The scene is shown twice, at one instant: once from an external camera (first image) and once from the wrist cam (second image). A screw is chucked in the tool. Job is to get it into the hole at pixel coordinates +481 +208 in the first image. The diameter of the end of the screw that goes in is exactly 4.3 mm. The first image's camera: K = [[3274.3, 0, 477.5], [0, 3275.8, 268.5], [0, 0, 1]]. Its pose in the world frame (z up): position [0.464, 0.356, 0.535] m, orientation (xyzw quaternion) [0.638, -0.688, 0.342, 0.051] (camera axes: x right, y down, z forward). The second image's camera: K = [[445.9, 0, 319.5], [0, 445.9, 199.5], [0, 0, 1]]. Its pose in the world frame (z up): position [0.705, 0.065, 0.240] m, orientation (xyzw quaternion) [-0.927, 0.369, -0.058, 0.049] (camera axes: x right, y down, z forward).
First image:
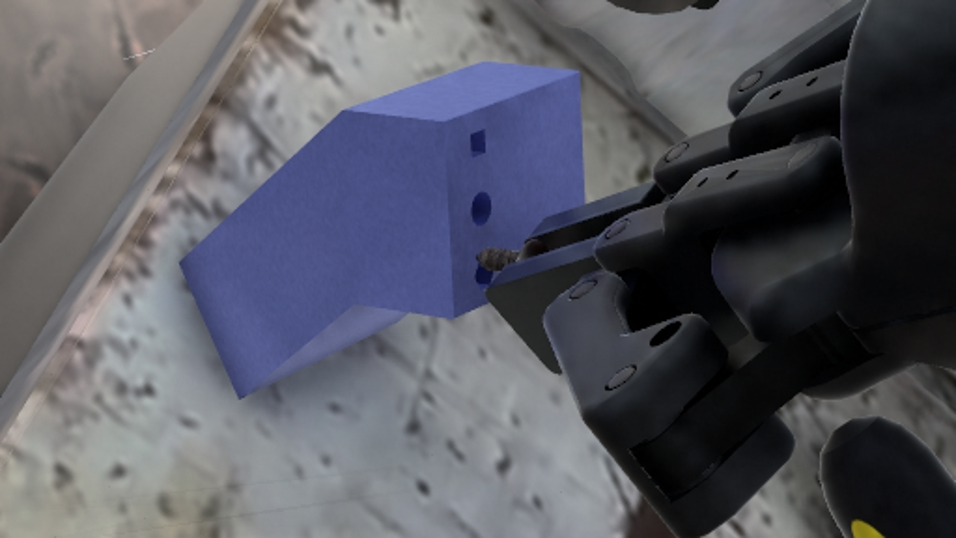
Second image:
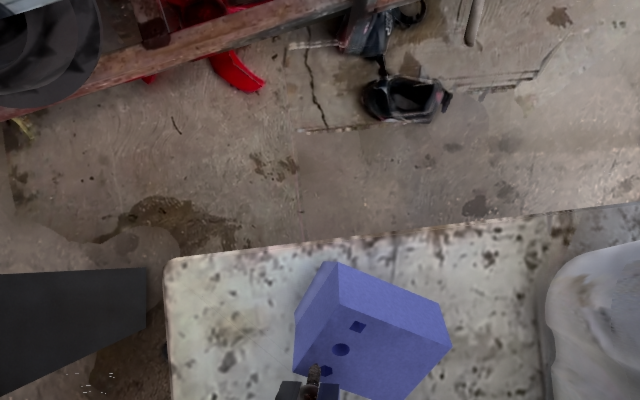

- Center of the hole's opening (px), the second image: (340, 349)
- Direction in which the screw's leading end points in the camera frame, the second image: [0.12, -0.38, 0.92]

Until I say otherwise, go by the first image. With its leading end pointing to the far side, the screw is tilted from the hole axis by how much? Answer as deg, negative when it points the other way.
9

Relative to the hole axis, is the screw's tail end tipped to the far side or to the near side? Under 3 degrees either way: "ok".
Near side
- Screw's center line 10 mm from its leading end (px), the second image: (312, 385)
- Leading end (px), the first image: (477, 257)

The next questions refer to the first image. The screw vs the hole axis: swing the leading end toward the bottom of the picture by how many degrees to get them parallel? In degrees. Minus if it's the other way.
0
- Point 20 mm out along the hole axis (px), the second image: (342, 398)
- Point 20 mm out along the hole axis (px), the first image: (570, 220)
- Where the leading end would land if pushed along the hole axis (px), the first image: (464, 255)
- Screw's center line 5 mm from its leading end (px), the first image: (496, 259)

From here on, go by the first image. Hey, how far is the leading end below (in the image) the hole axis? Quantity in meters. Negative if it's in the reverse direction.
0.0090

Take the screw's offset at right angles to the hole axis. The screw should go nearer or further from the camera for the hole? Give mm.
Further, 3.5 mm.
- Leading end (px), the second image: (315, 364)
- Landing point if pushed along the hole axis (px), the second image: (316, 357)

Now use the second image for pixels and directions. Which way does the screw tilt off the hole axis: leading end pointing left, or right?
Right

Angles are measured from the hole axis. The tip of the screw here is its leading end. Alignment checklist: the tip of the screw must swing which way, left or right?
left
